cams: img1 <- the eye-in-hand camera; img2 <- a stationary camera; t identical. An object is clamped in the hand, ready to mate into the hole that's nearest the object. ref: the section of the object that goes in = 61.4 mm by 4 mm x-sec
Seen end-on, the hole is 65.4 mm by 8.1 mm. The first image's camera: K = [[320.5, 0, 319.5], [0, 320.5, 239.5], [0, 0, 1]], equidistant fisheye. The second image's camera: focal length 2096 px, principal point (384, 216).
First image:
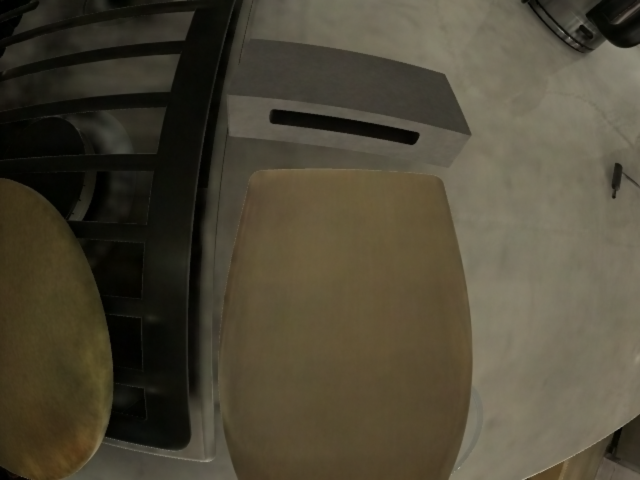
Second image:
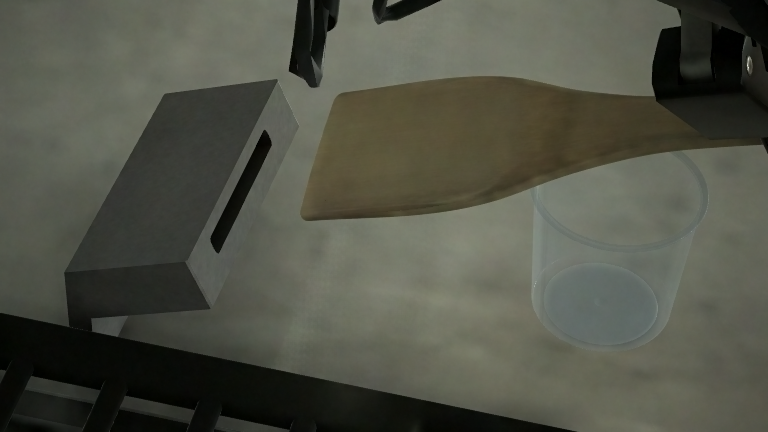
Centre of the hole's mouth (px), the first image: (346, 126)
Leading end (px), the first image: (347, 170)
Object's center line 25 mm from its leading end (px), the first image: (348, 243)
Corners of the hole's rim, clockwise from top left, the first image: (269, 108), (421, 133), (414, 145), (268, 123)
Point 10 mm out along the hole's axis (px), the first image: (347, 142)
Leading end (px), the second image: (316, 156)
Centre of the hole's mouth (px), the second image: (241, 190)
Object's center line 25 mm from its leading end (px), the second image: (377, 150)
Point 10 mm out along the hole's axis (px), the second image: (265, 187)
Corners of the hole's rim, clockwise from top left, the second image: (264, 127), (272, 143), (217, 256), (209, 239)
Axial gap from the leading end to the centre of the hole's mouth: 39.4 mm
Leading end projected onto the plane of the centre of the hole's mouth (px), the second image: (222, 166)
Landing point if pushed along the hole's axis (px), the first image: (344, 96)
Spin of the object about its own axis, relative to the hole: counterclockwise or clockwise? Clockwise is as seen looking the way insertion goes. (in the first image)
Counterclockwise
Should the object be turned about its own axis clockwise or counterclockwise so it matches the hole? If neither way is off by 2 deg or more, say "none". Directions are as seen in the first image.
Clockwise
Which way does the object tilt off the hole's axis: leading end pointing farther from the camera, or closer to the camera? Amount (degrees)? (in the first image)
1 deg closer
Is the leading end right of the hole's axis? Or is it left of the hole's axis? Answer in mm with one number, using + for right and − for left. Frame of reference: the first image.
-0.4
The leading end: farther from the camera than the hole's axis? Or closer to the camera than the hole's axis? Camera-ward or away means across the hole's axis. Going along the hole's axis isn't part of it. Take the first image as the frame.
Closer
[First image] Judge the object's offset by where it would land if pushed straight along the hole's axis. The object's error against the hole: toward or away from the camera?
Toward
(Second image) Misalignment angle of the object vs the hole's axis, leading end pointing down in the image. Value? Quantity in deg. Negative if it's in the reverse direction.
-1
